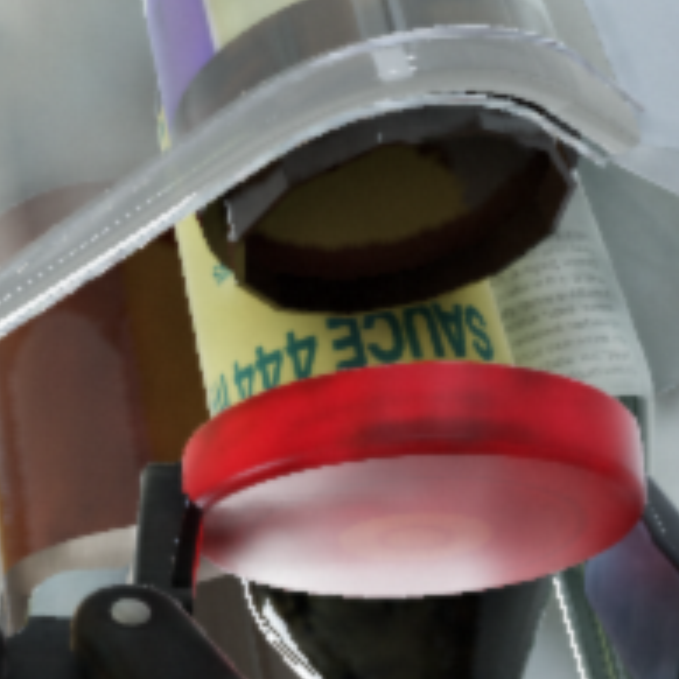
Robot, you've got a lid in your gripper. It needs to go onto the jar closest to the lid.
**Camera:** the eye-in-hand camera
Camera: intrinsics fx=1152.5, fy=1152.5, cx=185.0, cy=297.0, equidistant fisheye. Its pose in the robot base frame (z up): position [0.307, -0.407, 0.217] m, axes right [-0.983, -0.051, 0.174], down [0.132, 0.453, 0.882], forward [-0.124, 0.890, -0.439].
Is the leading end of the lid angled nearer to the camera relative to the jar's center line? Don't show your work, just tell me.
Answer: No
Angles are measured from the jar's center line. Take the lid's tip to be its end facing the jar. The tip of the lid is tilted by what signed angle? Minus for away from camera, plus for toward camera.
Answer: -7°
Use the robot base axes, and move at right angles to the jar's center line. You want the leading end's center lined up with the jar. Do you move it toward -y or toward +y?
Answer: +y
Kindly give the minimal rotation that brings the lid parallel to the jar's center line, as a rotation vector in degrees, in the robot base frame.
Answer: [-3, -12, 0]
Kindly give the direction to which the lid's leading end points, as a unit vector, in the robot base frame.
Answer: [-0.21, 0.05, -0.98]
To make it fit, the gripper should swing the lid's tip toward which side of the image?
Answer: Left
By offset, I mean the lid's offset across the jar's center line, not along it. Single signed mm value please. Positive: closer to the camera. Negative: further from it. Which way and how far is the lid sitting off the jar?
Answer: 9.6
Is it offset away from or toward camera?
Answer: Toward
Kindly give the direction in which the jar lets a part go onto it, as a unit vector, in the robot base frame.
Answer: [0.00, 0.00, -1.00]
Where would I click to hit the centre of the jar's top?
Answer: [407, 236]
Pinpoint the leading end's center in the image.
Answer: [412, 463]
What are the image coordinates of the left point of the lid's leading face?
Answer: [192, 483]
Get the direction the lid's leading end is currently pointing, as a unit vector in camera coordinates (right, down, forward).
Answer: [0.03, -0.86, 0.50]
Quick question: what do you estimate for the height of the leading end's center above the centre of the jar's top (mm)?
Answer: 38.9 mm
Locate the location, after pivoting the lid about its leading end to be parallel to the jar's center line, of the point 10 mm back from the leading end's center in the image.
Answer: [429, 531]
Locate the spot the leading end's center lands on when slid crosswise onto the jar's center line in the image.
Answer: [473, 464]
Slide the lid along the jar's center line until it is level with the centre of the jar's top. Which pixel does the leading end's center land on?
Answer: [348, 224]
